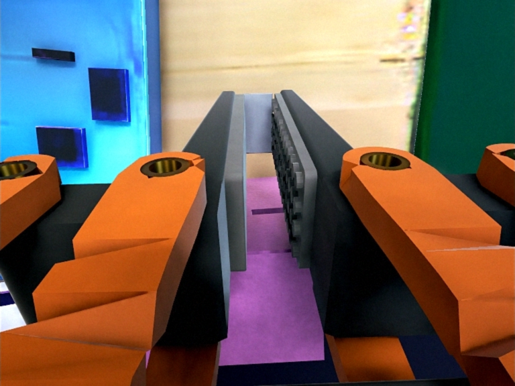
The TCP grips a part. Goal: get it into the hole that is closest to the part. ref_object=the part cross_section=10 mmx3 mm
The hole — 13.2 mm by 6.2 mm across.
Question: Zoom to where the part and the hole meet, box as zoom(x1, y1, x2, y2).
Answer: zoom(160, 60, 350, 250)
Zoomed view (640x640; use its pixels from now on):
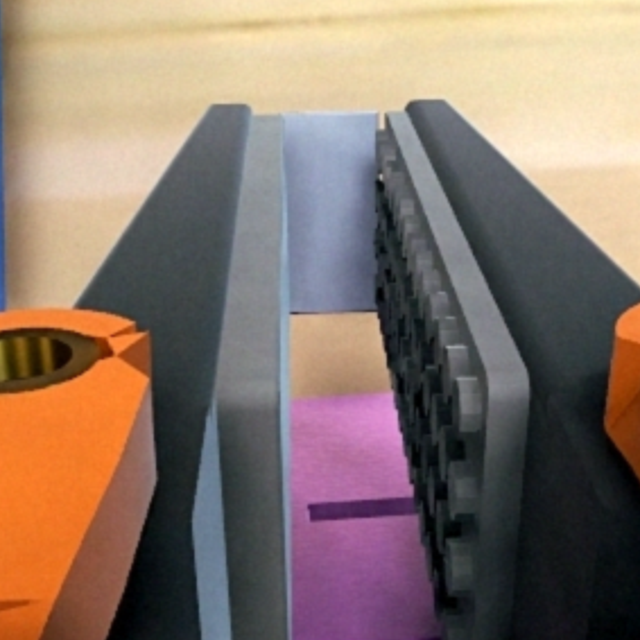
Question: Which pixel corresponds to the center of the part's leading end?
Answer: (331, 311)
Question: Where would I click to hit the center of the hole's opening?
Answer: (370, 508)
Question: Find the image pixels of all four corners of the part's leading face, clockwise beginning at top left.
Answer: (283, 311), (378, 308), (380, 312), (283, 314)
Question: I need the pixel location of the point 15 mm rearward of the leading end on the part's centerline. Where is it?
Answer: (328, 163)
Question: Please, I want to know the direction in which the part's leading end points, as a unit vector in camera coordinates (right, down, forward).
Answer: [0.02, 0.97, 0.24]
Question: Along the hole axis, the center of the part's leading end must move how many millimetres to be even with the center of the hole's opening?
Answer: 20.2 mm
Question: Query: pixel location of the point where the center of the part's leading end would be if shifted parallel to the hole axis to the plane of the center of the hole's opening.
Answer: (345, 496)
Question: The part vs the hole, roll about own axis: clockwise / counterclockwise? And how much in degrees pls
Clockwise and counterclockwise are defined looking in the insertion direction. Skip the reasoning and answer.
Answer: 3° counterclockwise
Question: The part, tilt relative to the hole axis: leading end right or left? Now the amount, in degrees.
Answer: 3° left
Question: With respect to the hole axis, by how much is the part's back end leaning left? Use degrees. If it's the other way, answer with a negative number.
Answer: -3
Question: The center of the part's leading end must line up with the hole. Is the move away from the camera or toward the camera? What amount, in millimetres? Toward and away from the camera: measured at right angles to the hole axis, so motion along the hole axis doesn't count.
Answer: 4.9 mm toward
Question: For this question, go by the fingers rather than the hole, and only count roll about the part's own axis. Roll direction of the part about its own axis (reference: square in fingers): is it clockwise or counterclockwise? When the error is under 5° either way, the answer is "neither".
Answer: neither
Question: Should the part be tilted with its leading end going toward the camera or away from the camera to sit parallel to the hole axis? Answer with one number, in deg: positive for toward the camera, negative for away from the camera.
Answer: 0
